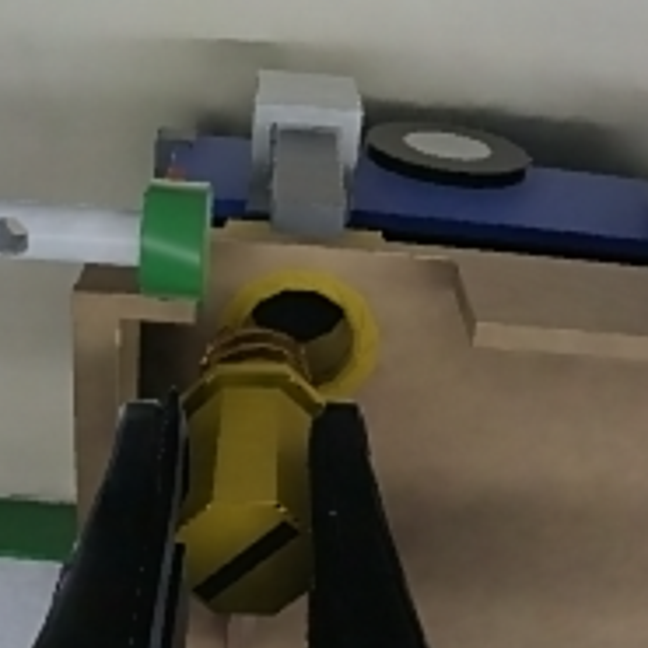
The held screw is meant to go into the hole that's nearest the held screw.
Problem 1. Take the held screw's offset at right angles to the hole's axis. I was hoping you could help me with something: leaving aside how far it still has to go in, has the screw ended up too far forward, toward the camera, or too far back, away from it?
back
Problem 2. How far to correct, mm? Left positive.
-6.9 mm
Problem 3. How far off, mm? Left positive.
6.9 mm
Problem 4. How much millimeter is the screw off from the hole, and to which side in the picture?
6.9 mm to the left
